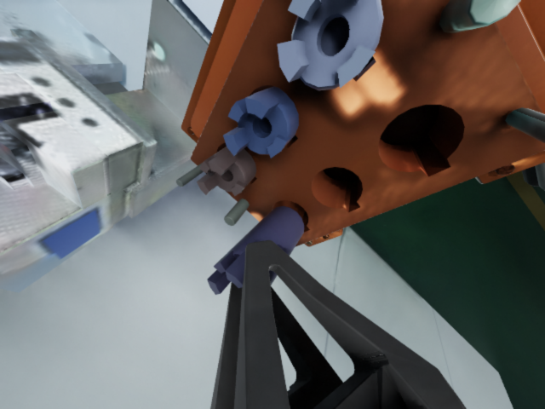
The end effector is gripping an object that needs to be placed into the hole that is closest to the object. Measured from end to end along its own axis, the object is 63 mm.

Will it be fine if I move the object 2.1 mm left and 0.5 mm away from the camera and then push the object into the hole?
No. That move goes the wrong way. Tilt the object's back end 9.2 deg right and 7.3 deg away from the camera, pivoting on its leading end. Move the object 2.1 mm right and 0.5 mm away from the camera. Then slide it straight in.
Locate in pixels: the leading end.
(286, 222)
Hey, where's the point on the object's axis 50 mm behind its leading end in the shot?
(245, 272)
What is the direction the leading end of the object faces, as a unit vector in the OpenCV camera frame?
[0.48, -0.44, 0.76]
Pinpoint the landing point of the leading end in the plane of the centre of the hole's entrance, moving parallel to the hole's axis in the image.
(289, 215)
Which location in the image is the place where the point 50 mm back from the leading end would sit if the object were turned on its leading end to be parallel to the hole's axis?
(256, 285)
